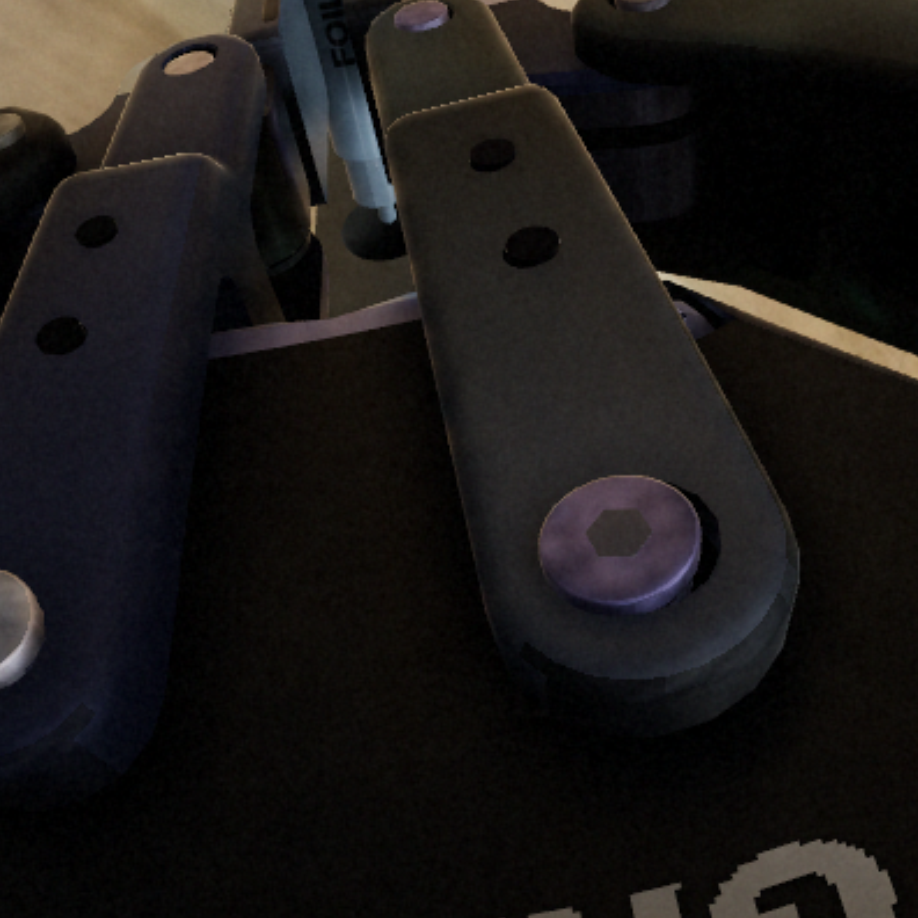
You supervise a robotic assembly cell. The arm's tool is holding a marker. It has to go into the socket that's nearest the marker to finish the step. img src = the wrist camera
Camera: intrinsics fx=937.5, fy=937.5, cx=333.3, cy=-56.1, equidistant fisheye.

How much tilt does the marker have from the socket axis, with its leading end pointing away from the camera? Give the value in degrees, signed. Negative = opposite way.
-8
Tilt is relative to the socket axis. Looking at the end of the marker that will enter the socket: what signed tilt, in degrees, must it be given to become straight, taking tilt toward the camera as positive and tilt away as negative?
-8°
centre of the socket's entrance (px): (387, 226)
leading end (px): (389, 221)
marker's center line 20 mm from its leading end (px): (361, 108)
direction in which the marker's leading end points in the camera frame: [0.22, 0.92, 0.33]
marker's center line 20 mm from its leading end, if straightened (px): (362, 120)
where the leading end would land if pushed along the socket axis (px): (394, 241)
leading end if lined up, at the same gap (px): (381, 206)
